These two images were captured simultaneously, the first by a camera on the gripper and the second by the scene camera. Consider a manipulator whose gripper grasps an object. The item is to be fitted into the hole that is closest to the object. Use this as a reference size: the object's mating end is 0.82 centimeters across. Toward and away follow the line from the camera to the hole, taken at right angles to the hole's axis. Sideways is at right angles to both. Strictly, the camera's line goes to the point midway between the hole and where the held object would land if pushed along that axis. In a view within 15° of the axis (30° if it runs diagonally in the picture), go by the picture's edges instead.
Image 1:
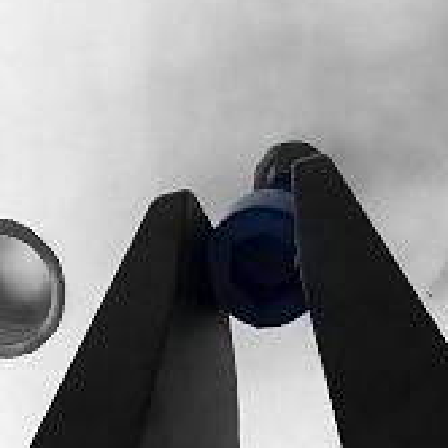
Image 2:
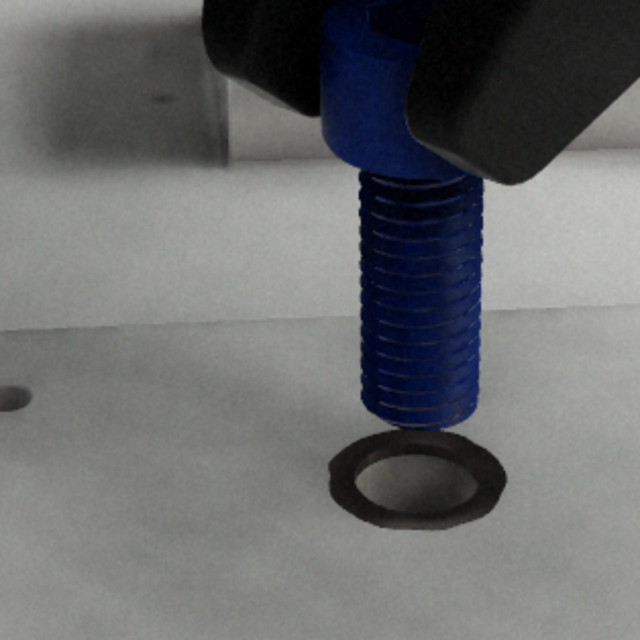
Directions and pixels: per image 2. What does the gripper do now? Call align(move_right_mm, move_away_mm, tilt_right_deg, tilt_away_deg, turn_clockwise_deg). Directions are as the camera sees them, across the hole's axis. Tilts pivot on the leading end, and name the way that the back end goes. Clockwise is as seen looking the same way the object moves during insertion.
align(0.0, -0.3, 1, 1, 0)
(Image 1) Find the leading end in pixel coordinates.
[293, 199]
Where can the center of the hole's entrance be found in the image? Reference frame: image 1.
[296, 185]
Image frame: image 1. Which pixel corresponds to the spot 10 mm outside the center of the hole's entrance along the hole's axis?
[288, 206]
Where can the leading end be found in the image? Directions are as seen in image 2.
[419, 401]
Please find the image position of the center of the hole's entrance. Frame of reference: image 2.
[417, 477]
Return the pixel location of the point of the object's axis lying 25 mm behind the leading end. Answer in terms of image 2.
[422, 67]
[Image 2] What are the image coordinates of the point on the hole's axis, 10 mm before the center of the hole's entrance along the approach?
[421, 355]
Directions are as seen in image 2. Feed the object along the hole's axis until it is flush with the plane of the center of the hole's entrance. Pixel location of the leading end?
[417, 475]
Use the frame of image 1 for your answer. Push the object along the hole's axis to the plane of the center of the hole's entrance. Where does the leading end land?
[298, 187]
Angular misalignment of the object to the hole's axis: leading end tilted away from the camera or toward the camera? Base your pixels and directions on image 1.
Away
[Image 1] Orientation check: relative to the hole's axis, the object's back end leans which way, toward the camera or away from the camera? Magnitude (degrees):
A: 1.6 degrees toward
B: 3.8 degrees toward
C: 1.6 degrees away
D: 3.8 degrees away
A
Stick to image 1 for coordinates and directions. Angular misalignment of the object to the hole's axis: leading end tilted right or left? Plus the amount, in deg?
Right, 0.9 degrees
